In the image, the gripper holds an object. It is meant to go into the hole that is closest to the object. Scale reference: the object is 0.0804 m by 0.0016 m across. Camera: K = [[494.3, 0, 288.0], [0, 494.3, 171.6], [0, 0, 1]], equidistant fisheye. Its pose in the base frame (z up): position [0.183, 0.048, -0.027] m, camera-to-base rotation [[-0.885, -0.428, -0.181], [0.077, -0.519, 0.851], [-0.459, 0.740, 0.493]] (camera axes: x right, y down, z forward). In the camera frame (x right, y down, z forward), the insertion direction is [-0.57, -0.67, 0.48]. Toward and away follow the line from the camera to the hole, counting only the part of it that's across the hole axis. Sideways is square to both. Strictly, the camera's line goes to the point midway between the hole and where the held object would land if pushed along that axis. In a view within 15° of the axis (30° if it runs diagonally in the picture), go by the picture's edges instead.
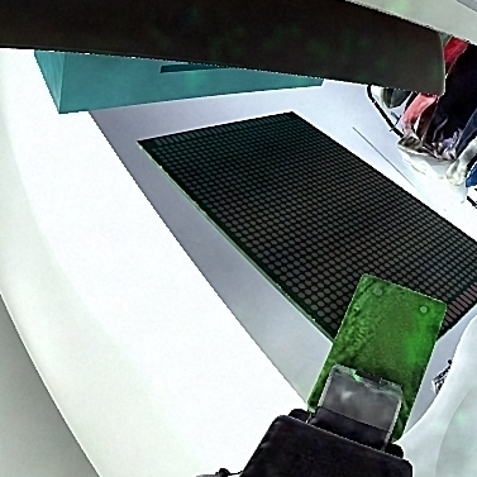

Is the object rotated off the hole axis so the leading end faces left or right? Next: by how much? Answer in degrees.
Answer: 10 deg left
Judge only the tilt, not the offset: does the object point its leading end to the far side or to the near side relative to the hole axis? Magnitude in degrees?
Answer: 5 deg to the far side
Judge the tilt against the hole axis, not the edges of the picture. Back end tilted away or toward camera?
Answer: toward
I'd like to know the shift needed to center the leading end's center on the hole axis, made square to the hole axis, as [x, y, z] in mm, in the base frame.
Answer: [-18.9, 18.7, -9.8]
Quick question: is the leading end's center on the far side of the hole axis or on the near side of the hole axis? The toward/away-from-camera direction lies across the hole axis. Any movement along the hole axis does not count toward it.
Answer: Near side
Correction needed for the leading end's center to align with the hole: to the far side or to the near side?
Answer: Far side
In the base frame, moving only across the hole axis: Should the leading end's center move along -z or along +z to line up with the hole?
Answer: -z
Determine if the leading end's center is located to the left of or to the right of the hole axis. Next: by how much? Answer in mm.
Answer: 22.7 mm left
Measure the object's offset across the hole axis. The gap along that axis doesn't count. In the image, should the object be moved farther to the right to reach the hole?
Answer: Yes
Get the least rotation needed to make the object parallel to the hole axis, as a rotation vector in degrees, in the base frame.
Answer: [-8, 7, 1]
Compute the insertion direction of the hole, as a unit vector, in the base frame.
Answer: [0.70, 0.71, 0.00]
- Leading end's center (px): [222, 125]
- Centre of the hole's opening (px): [237, 64]
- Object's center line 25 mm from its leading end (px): [260, 155]
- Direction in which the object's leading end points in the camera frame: [-0.66, -0.52, 0.54]
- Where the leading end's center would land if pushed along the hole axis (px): [184, 77]
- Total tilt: 11 deg
